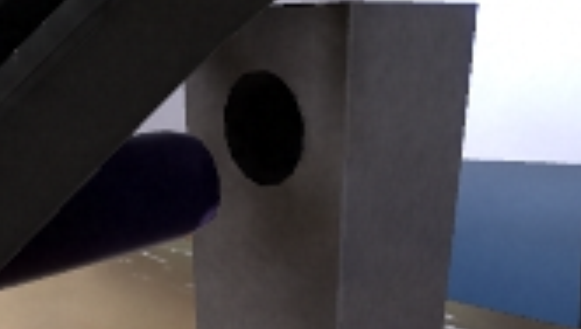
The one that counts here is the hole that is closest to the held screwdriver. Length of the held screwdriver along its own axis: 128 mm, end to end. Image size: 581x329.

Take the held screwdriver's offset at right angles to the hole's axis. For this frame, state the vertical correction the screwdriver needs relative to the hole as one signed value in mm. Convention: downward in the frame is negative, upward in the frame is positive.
+4.5 mm
